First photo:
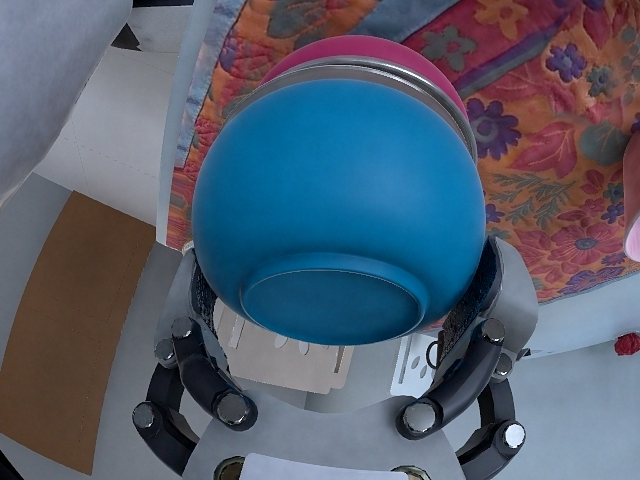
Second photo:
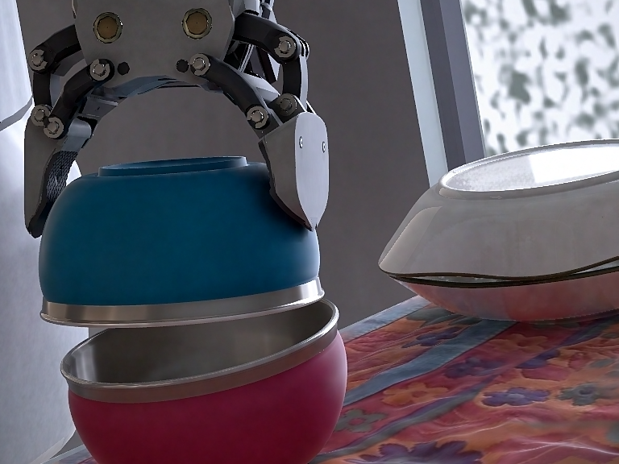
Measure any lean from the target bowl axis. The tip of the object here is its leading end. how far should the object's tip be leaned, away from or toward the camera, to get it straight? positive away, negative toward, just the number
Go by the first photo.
-8.9°
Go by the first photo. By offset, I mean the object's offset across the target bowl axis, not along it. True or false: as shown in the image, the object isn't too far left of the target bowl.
False
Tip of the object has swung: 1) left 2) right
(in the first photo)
1
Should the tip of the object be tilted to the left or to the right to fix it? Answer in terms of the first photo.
The tip should be tilted to the right.
